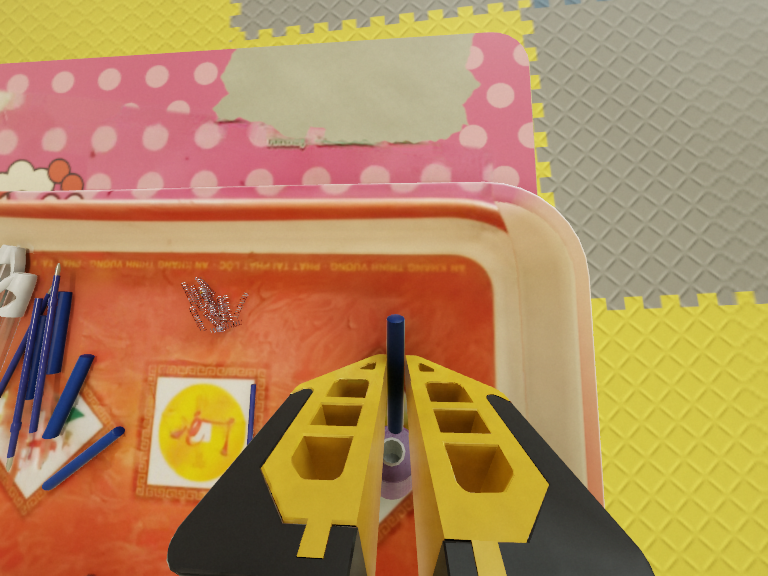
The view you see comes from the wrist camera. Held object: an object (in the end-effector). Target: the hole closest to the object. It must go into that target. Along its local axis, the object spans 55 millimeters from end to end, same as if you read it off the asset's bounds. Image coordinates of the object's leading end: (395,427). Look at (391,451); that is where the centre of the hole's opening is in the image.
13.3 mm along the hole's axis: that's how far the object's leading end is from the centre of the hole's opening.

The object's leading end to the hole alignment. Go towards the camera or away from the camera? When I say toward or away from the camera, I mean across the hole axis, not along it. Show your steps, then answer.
Leading end at (395,427), hole at (391,451)
Gap along the axis ≈ 13.3 mm
Pushed straight in, it lands at (395,445)
Its miss has a component of 5.7 px away from the camera
Scale that way ≈ 2.3 px/mm
Offset = 5.7 / 2.3 = 2.5 mm
=> Towards
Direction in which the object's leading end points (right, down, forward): [0.02, 0.94, 0.35]
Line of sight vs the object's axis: 38 degrees
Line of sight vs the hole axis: 29 degrees
